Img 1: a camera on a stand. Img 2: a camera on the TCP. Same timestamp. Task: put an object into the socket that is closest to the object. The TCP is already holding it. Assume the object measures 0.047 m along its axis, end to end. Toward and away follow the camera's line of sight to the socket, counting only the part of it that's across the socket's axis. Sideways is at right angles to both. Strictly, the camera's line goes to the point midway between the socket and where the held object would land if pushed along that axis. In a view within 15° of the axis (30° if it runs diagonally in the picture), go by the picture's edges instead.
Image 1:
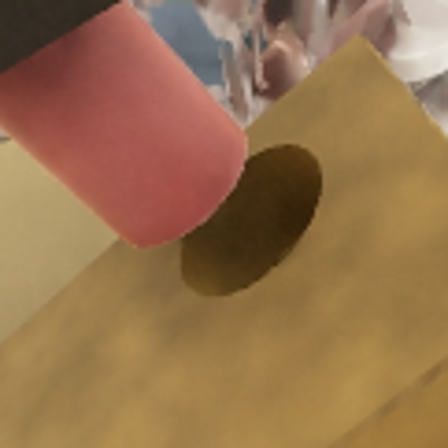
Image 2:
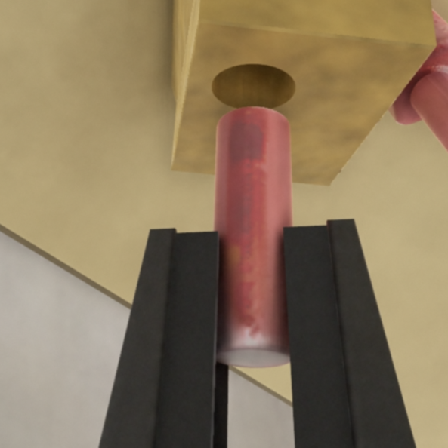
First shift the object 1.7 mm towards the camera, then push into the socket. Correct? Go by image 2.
Not yet. Swing the object's rear end 5° away from the camera, pivoting on its leading end. Then make that move, and push it straight in.
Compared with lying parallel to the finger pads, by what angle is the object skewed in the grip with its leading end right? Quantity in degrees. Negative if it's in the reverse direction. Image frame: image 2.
1
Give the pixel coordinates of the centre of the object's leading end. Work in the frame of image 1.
(188, 189)
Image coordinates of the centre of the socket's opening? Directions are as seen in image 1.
(248, 218)
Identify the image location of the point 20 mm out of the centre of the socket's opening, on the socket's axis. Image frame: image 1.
(106, 92)
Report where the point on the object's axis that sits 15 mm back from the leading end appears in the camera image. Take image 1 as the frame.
(86, 83)
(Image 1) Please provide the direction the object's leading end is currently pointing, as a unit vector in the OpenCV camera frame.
[0.52, 0.59, 0.62]
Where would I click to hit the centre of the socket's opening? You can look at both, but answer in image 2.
(253, 88)
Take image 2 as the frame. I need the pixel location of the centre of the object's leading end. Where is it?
(253, 123)
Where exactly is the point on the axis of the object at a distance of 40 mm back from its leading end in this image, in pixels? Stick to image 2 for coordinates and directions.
(253, 316)
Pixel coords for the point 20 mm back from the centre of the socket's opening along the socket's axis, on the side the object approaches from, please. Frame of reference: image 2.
(251, 177)
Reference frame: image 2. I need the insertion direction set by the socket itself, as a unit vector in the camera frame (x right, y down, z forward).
[0.06, -0.90, 0.43]
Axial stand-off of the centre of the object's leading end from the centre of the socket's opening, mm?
7.2 mm
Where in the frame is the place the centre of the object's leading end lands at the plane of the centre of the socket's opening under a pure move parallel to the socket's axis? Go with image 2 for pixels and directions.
(253, 92)
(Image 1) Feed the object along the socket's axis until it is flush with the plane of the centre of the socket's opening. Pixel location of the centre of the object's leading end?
(236, 231)
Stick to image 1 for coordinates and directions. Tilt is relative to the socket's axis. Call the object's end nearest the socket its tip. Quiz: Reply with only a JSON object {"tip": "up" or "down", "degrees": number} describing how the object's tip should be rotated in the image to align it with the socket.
{"tip": "up", "degrees": 4}
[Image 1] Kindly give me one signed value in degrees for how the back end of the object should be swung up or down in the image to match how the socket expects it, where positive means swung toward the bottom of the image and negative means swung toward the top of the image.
+4°
